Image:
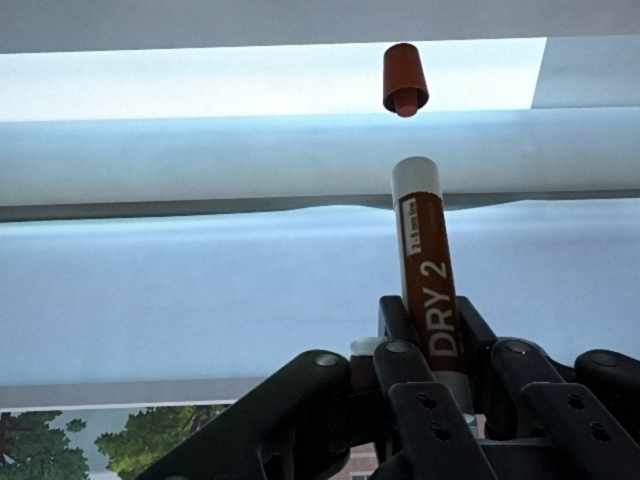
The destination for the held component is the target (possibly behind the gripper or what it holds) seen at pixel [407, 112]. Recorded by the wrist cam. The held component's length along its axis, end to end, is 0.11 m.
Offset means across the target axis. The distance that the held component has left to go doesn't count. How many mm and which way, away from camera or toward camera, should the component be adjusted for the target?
3.6 mm away from the camera.
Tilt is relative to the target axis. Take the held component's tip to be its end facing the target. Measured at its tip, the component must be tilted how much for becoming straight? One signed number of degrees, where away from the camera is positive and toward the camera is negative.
-14°
